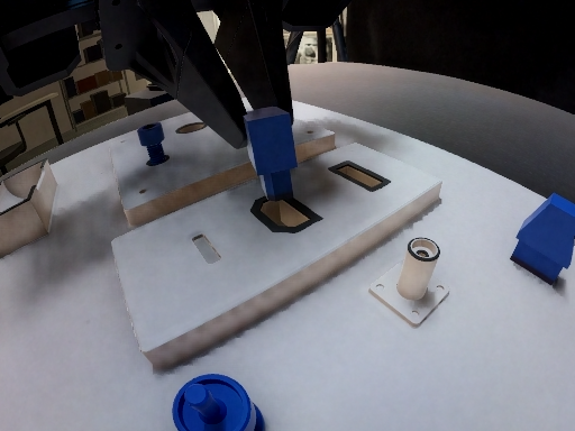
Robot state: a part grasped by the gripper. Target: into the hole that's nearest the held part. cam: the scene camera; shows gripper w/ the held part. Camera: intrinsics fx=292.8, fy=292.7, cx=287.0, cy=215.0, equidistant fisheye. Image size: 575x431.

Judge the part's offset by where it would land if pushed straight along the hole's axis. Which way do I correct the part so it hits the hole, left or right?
right
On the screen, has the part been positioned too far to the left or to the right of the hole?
It has been positioned too far to the left.
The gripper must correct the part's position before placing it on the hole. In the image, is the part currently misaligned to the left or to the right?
To the left
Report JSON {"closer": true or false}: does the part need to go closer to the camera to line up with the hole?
{"closer": true}
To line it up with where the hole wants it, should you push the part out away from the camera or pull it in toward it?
Pull in
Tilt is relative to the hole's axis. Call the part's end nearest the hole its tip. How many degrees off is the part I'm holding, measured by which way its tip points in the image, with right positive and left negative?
4°
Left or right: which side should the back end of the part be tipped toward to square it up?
Right
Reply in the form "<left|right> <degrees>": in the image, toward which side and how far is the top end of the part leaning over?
left 4
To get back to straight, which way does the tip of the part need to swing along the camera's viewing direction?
Away from the camera
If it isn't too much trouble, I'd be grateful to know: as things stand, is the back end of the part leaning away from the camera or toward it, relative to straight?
Away
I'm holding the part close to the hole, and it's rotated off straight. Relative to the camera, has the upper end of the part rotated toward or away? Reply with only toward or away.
away
